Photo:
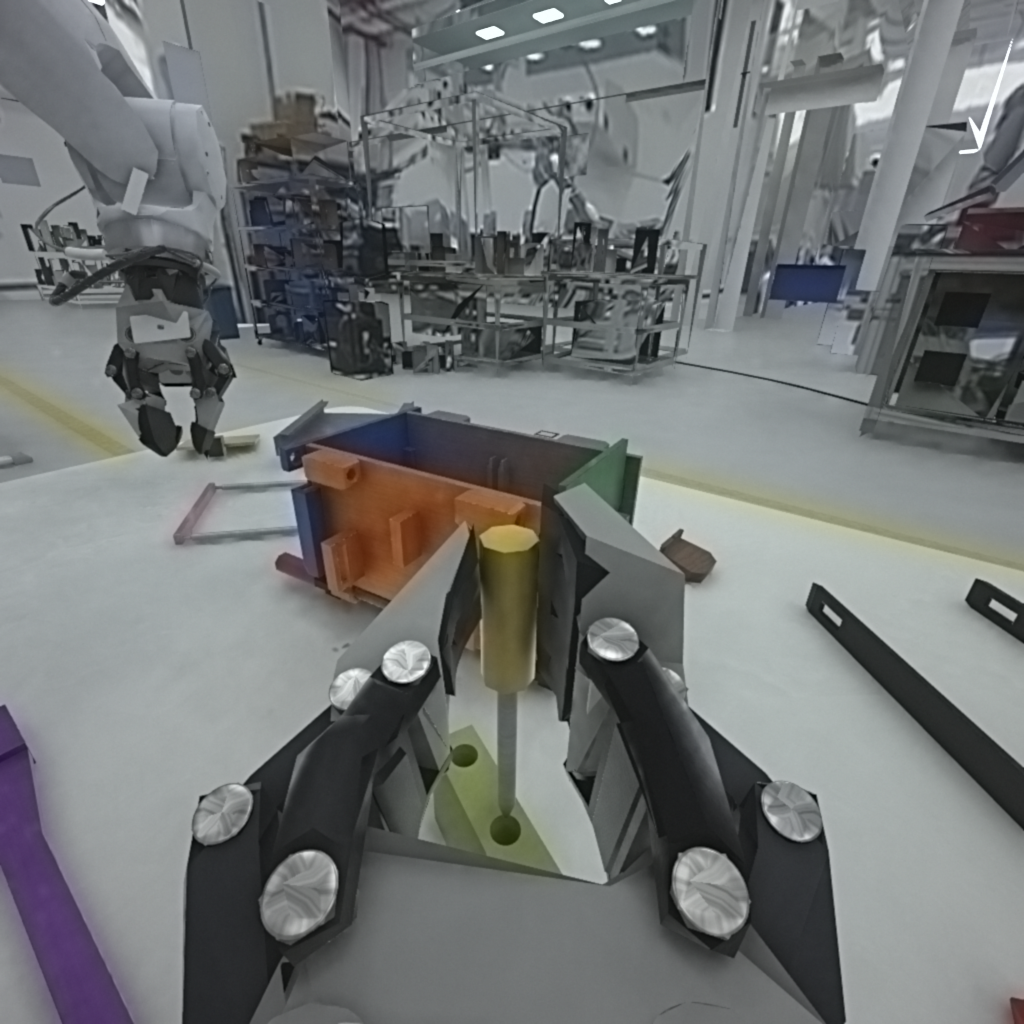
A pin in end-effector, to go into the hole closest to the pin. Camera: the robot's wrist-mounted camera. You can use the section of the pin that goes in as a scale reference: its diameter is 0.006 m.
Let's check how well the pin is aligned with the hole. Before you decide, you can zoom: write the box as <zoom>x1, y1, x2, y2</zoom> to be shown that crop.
<zoom>440, 750, 570, 880</zoom>
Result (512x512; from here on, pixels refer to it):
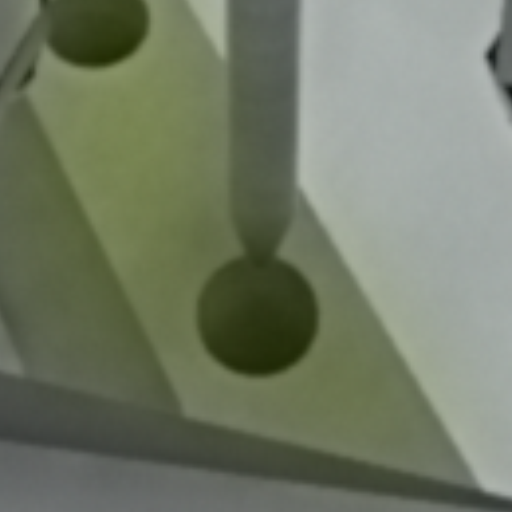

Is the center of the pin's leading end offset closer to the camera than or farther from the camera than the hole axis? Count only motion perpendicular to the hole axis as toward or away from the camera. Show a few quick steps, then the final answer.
Lower end at [261, 259], hole at [257, 314]
Gap along the axis ≈ 1.5 mm
Pushed straight in, it lands at [260, 270]
Its miss has a component of 43.8 px farther from the camera
Scale that way ≈ 11.72 px/mm
Offset = 43.8 / 11.72 = 3.7 mm
Answer: Farther

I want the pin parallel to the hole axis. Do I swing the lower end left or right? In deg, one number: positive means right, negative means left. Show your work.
Lower end at [261, 259]
30 mm back along its center line: [263, 5]
If it were straight, that would be at [269, 10]
The difference has a component of 6.3 px left
At about 12.84 px/mm, that's 6.3 / 12.84 = 0.5 mm
Its tail end leans asin(0.5 / 30) = 1° that way, so its lower end points right
Answer: -1

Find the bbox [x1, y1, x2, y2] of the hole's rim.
[195, 254, 319, 376]

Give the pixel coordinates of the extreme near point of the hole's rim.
[255, 377]
